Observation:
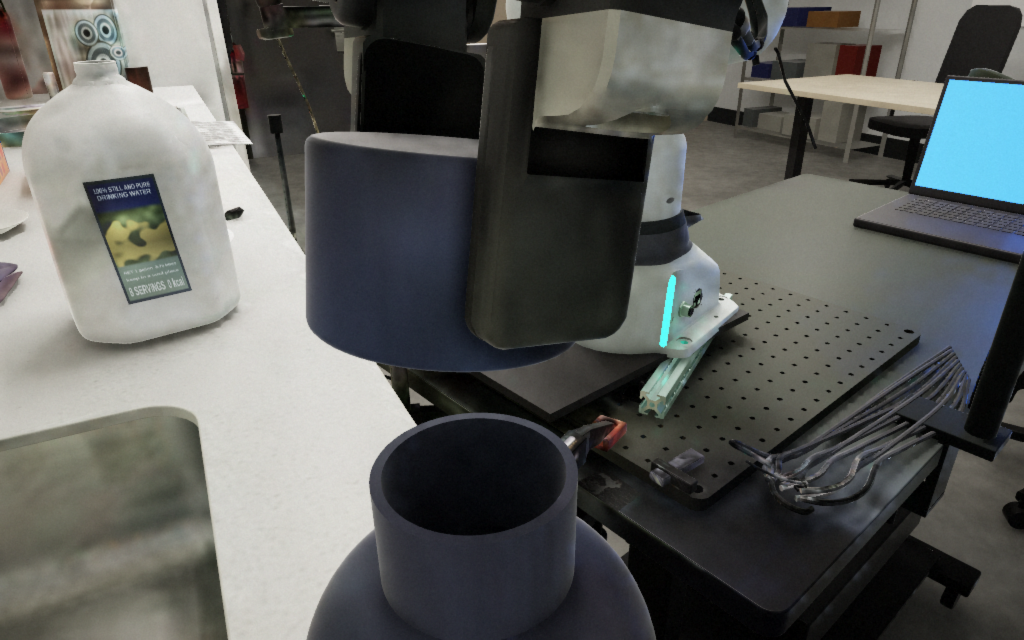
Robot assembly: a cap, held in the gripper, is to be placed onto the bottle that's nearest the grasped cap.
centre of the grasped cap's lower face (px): (445, 322)
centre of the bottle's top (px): (474, 469)
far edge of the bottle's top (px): (470, 412)
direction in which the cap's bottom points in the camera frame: [-0.09, 0.95, 0.31]
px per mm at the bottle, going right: 5.7
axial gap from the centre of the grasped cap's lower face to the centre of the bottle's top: 0.0284 m
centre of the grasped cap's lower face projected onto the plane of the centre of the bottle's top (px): (454, 468)

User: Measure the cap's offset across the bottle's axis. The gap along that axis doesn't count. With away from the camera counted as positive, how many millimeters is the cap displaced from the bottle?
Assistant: 0.8 mm

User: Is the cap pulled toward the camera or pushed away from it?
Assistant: pushed

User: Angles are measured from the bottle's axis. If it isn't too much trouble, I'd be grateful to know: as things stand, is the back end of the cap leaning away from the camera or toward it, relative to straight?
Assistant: Away

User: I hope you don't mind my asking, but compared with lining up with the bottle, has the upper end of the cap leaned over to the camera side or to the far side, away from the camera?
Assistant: Far side

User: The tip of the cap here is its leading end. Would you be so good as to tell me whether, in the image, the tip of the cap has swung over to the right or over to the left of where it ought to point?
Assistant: It has swung 6° over to the left.

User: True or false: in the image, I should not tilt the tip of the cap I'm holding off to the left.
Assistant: True
